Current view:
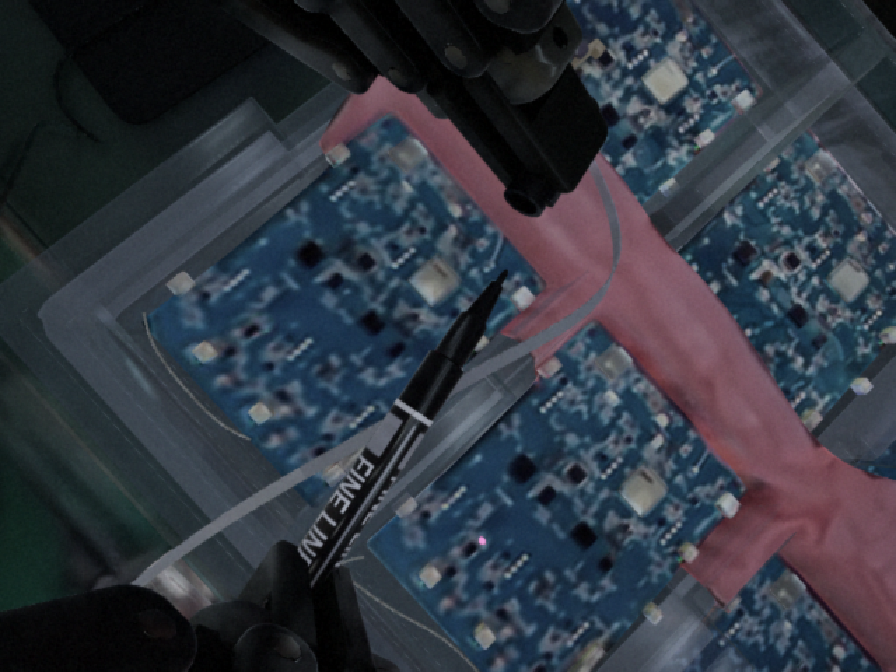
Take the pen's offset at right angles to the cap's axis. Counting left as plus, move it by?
5.8 mm
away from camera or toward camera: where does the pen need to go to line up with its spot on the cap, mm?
away from camera, 2.1 mm
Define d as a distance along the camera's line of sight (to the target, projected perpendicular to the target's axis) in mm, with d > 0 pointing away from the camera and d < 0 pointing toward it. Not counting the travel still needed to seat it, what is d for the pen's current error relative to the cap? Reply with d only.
-2.1
